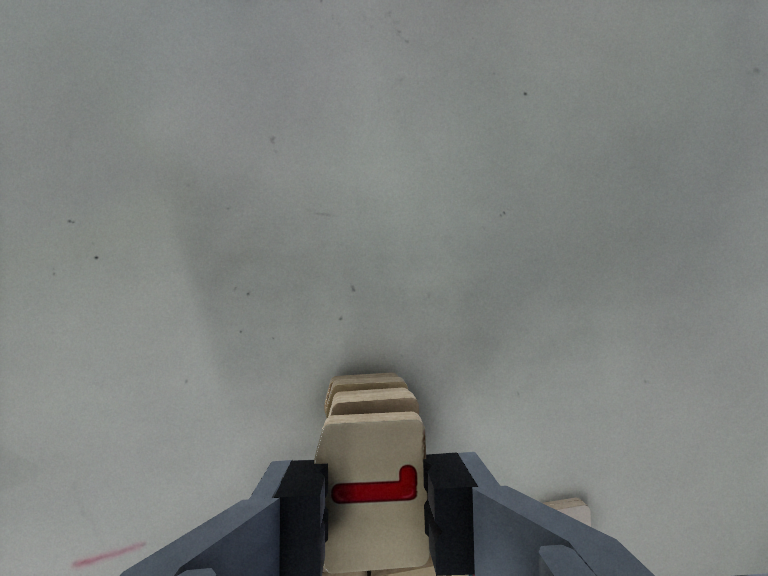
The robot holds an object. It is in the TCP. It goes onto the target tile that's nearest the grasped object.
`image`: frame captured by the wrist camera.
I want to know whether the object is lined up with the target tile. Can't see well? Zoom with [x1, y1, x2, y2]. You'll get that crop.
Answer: [210, 290, 450, 530]
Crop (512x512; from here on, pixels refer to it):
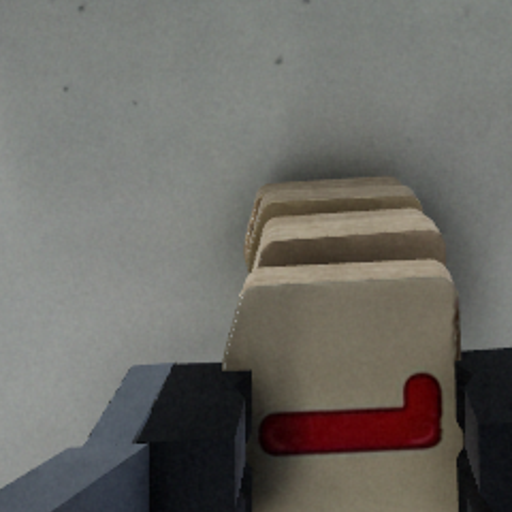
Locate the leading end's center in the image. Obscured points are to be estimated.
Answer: (344, 407)
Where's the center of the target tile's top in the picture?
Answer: (351, 361)
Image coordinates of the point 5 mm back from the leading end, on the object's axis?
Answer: (344, 433)
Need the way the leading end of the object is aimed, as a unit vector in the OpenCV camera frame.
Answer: [-0.06, 0.06, 1.00]
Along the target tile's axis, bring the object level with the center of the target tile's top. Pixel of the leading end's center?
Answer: (338, 365)
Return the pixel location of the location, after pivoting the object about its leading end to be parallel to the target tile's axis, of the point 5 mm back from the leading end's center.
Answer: (347, 435)
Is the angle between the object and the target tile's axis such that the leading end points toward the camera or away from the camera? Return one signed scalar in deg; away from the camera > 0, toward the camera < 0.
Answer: 4.7
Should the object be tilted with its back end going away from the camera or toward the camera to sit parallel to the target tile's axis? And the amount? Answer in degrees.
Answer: away, 4.7°
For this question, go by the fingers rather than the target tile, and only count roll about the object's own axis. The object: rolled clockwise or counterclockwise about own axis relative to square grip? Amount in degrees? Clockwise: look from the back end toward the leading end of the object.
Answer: counterclockwise, 0.8°
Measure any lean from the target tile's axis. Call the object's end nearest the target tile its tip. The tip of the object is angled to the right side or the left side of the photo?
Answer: It is angled to the right side.
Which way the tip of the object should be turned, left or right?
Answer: It should be turned to the left.
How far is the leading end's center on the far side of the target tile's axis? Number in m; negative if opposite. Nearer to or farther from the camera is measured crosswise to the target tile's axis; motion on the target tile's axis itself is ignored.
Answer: 0.0002
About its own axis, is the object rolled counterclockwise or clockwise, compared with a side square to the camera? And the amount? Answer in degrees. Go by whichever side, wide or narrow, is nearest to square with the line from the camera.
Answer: counterclockwise, 0.1°
